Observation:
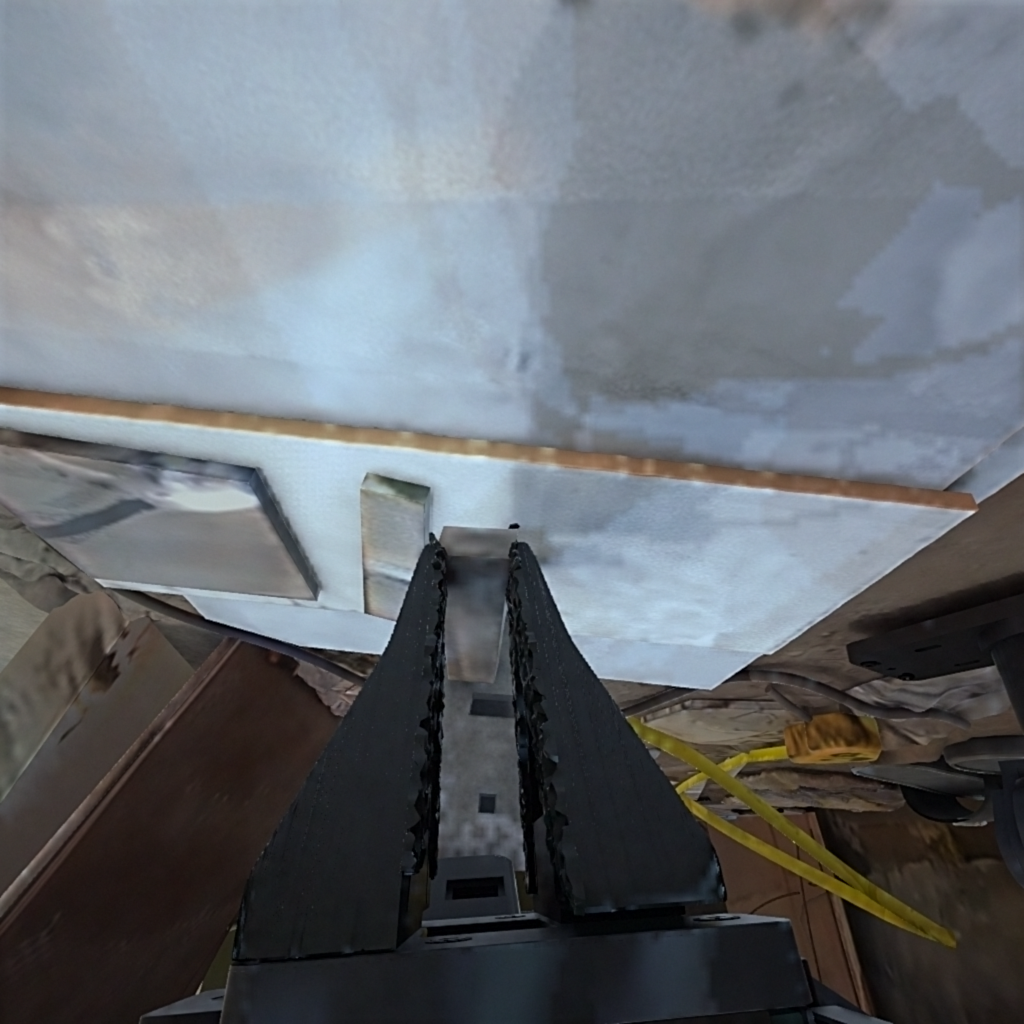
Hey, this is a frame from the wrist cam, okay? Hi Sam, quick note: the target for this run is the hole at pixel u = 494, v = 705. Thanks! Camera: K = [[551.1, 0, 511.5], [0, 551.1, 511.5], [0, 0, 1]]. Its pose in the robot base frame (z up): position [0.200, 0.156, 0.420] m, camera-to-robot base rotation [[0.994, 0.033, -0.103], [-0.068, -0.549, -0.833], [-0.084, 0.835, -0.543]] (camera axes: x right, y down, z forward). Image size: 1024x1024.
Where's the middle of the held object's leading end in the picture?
[473, 672]
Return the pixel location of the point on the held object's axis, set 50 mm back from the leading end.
[474, 627]
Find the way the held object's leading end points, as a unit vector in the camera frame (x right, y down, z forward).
[-0.06, 0.53, 0.85]
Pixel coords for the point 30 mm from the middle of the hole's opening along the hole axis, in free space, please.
[498, 683]
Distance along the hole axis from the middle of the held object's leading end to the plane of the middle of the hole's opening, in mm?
Unclear when looking along the axis: about 1 to 24 mm. A side view would help.
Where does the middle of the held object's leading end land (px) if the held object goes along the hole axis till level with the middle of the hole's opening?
[473, 675]
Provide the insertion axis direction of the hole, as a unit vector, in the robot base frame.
[-0.14, -0.99, 0.00]
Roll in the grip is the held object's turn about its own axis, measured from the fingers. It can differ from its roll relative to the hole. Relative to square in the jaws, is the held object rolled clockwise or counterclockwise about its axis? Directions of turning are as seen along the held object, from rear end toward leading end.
Clockwise
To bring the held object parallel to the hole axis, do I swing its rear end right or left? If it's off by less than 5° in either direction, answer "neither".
neither
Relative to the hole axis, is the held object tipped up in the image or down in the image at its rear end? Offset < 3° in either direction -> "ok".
ok
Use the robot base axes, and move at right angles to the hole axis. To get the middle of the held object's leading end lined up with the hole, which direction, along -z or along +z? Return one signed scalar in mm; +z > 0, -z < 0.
10.5
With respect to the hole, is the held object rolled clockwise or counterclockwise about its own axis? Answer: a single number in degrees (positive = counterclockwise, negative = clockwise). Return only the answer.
-2.5
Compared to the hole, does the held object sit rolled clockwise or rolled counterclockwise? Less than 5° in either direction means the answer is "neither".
neither
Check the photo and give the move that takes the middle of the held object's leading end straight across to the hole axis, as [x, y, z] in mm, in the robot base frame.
[9.4, -1.4, 10.5]
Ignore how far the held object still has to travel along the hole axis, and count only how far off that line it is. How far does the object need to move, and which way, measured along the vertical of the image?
11.3 mm toward the bottom
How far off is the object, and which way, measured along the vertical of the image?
11.3 mm toward the top
